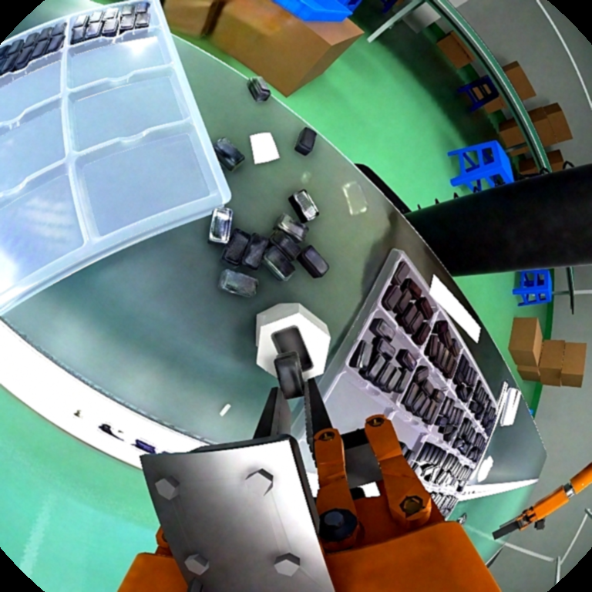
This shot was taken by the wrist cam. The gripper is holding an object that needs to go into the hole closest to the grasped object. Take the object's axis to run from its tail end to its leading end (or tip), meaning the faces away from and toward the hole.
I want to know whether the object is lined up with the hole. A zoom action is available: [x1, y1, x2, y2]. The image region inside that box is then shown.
[230, 300, 360, 430]
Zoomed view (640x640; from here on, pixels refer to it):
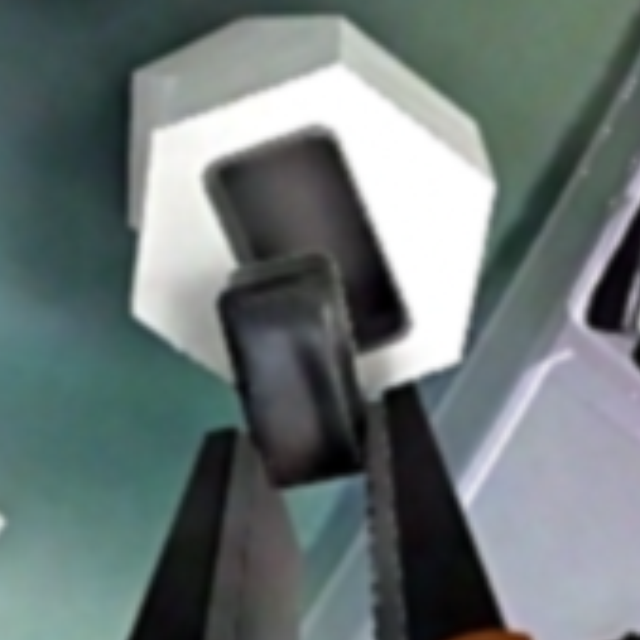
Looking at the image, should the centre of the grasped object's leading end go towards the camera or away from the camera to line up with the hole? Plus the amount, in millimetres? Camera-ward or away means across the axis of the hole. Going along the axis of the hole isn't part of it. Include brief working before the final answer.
Leading end at (300, 356), hole at (309, 253)
Gap along the axis ≈ 2.9 mm
Pushed straight in, it lands at (301, 347)
Its miss has a component of 93.6 px away from the camera
Scale that way ≈ 6.97 px/mm
Offset = 93.6 / 6.97 = 13.4 mm
Final answer: 13.4 mm towards
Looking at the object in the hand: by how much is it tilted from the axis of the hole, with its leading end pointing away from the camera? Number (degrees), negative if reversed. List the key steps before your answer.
If it were straight, the object would be seen about 27° from end-on
It's seen about 17° from end-on
Its tail end leans 27 - 17 = 10° towards the camera, so its leading end points away from the camera
Final answer: 10
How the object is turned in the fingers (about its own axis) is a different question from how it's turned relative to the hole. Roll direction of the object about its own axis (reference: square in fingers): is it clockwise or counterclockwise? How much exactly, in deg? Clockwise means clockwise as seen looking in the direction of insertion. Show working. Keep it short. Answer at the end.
Across its leading end, its midline runs from (246, 367) to (355, 345)
Square in the fingers, that would run from (246, 370) to (354, 343)
So it's rolled about 2° clockwise
Final answer: 2° clockwise
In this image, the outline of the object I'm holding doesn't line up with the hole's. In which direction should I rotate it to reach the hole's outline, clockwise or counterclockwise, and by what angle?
Counterclockwise, 8°.
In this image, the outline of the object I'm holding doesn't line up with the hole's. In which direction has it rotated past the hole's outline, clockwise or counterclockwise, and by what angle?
Clockwise, 8°.
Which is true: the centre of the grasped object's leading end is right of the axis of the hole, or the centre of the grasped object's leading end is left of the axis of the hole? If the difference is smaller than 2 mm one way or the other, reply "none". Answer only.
none
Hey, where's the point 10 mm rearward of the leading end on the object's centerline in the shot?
(297, 380)
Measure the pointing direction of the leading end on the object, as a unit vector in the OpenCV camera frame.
[0.02, -0.02, 1.00]
